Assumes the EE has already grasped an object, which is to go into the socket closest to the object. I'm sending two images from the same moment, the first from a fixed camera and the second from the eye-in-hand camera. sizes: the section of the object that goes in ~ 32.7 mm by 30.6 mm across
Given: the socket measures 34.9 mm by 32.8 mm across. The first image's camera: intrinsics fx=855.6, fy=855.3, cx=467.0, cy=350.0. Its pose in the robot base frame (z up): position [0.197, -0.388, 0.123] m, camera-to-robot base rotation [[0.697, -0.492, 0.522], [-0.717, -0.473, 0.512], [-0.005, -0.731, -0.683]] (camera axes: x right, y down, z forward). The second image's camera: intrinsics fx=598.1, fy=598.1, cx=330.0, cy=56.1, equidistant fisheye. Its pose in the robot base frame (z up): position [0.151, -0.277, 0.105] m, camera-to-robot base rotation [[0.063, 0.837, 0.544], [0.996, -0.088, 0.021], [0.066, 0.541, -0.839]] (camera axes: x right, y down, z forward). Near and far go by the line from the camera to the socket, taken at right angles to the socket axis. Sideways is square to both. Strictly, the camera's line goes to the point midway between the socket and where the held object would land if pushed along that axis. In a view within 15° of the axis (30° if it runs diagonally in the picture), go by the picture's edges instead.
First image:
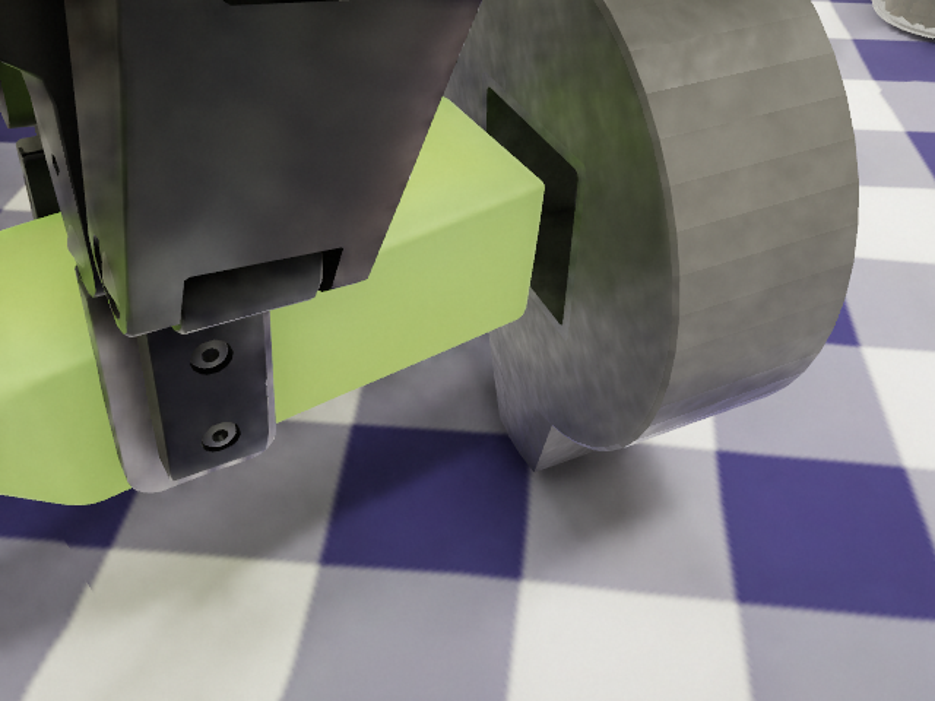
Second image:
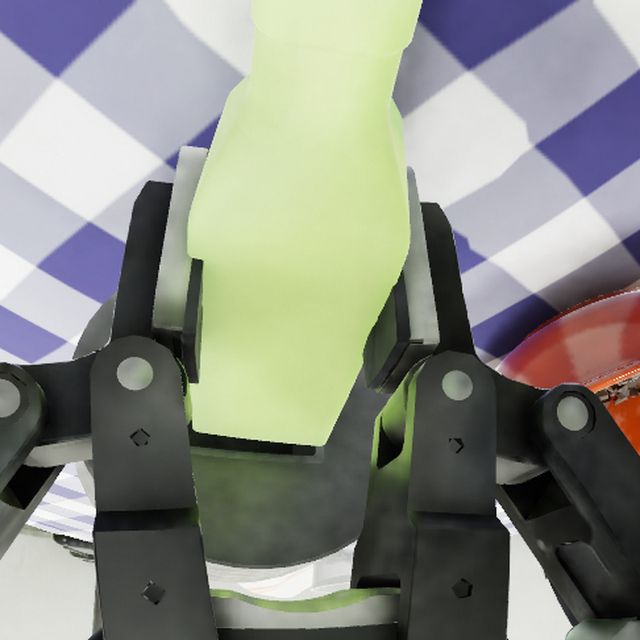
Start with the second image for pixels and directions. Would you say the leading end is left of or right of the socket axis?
right
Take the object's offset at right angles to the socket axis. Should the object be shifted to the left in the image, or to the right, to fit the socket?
It should be shifted to the left.
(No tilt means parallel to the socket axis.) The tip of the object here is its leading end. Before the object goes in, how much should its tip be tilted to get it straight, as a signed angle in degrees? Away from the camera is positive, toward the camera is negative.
-4°
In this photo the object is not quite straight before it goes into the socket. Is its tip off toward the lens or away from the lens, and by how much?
Away from the lens, 4°
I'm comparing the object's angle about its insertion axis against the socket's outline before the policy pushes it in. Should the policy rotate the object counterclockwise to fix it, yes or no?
Yes.
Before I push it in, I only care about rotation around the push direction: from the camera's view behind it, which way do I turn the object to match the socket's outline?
Counterclockwise
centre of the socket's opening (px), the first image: (525, 205)
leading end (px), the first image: (492, 203)
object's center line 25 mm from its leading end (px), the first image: (370, 248)
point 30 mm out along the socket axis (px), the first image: (369, 244)
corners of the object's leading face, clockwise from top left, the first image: (449, 90), (551, 181), (533, 311), (445, 219)
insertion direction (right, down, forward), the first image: [0.92, -0.28, 0.29]
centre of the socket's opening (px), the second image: (250, 396)
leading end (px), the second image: (263, 391)
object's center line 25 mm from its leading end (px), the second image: (272, 344)
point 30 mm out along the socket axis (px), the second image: (280, 344)
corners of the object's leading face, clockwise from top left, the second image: (212, 336), (325, 351), (321, 449), (194, 433)
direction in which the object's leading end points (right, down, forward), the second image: [-0.16, 0.84, 0.52]
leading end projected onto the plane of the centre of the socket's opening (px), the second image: (258, 399)
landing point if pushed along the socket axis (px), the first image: (520, 196)
